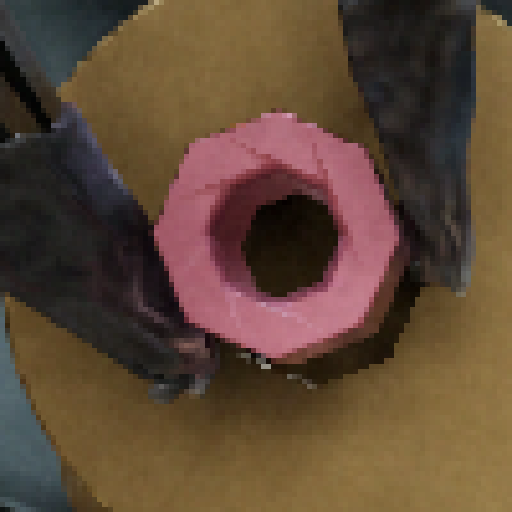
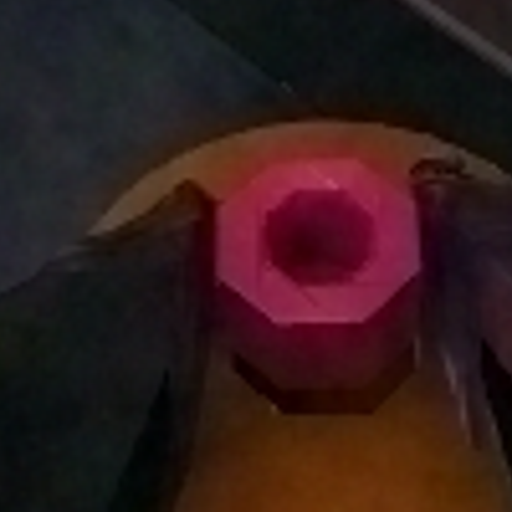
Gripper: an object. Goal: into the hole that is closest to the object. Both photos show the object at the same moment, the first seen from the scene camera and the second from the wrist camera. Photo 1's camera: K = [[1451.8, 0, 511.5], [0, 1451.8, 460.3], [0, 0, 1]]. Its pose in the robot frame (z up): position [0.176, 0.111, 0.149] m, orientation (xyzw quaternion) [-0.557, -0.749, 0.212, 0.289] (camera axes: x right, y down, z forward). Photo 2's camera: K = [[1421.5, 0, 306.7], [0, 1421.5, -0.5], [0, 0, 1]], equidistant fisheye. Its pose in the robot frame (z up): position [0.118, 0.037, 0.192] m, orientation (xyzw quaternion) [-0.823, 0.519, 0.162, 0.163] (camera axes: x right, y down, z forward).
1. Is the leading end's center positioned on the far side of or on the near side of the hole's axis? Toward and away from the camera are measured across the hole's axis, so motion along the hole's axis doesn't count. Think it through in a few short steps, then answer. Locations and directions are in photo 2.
Leading end at x=320, y=308, hole at x=325, y=334
Gap along the axis ≈ 8.2 mm
Pushed straight in, it lands at x=321, y=348
Its miss has a component of 13.7 px to the near side
Scale that way ≈ 7.62 px/mm
Offset = 13.7 / 7.62 = 1.8 mm
Answer: near side
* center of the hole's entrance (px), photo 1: x=313, y=276
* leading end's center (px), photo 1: x=299, y=250
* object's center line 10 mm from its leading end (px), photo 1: x=281, y=239
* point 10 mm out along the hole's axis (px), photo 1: x=298, y=268
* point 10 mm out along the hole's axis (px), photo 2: x=324, y=285
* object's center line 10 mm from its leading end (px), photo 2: x=318, y=254
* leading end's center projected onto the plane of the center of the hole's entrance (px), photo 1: x=312, y=258
